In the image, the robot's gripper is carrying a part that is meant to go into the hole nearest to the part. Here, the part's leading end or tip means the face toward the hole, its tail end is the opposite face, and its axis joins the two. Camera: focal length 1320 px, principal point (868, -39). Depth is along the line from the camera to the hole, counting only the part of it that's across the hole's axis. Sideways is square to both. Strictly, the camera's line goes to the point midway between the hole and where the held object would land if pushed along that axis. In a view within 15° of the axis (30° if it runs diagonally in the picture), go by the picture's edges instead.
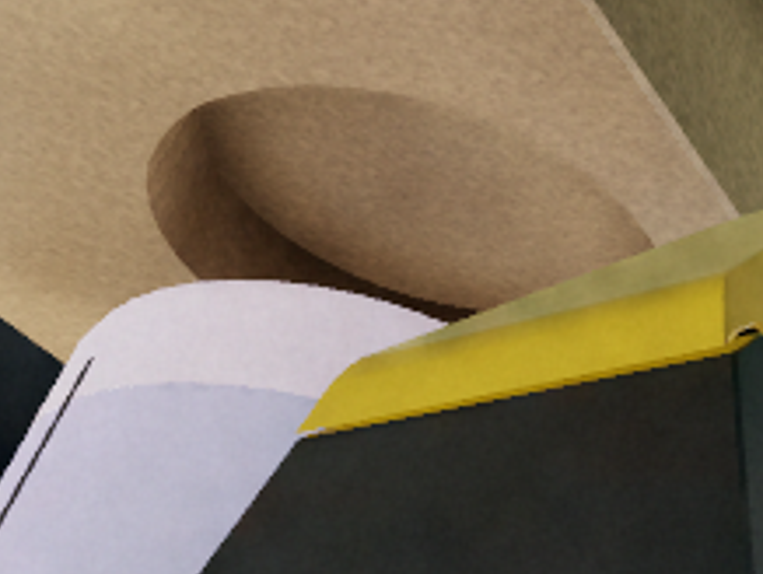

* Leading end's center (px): (341, 416)
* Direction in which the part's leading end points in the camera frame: [0.06, -0.67, 0.74]
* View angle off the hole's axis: 60°
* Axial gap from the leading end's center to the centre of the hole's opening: 17.9 mm
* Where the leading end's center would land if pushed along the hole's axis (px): (391, 296)
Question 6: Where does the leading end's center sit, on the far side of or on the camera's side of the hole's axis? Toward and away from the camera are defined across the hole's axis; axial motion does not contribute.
Far side
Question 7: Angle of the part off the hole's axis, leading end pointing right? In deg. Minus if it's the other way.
-1
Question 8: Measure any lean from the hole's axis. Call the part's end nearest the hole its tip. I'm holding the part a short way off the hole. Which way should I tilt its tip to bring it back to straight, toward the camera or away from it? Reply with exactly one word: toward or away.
toward
